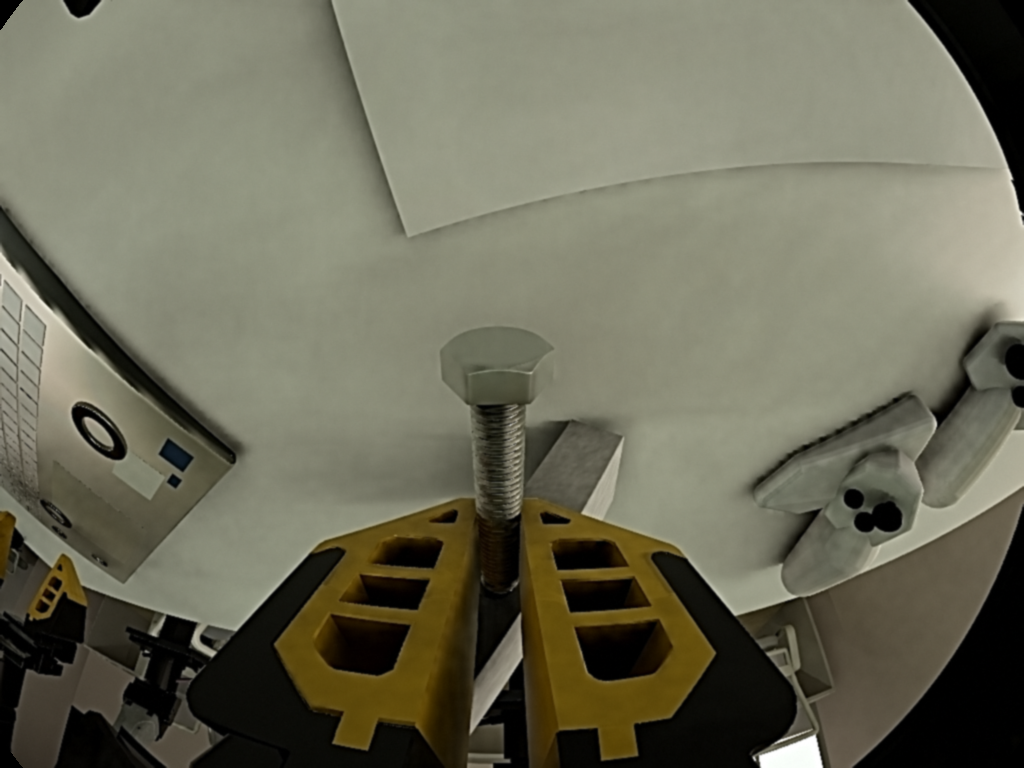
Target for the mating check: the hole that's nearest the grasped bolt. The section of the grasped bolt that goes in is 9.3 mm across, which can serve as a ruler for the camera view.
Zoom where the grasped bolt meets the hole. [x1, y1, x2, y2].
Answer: [400, 490, 570, 660]
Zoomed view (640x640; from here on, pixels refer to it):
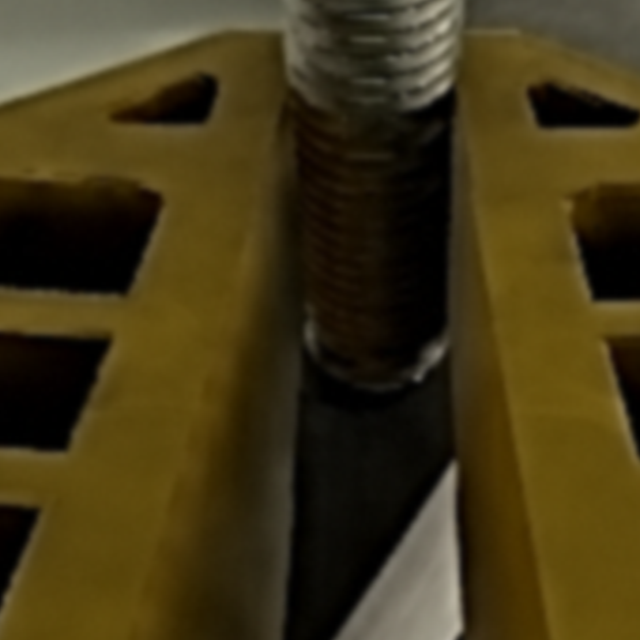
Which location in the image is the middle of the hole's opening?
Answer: (360, 343)
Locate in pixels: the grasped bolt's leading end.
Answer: (378, 338)
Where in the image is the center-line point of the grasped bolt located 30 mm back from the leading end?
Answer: (373, 13)
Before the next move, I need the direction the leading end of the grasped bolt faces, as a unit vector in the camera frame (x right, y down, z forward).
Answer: [-0.01, 0.87, 0.50]
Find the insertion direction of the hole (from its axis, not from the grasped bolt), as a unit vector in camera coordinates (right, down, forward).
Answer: [0.06, 0.79, 0.61]
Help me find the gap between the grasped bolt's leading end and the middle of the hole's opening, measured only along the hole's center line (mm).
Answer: 4.6 mm
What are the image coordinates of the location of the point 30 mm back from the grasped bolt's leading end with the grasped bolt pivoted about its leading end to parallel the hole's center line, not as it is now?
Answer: (332, 74)
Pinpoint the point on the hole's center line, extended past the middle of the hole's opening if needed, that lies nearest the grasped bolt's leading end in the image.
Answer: (354, 312)
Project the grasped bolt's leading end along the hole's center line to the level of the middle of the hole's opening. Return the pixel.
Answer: (383, 368)
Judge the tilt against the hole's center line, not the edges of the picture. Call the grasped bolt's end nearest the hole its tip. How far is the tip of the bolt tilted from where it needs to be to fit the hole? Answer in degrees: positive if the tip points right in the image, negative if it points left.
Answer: -5°
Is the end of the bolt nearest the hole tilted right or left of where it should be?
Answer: left
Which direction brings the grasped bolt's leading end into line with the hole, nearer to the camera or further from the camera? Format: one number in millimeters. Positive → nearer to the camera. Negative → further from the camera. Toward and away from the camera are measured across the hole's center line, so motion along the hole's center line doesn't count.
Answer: -2.2
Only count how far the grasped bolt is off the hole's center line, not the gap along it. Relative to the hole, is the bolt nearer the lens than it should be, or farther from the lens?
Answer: Nearer
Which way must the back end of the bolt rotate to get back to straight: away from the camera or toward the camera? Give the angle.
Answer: Toward the camera, 7°
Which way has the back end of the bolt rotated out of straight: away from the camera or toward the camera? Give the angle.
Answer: Away from the camera, 7°
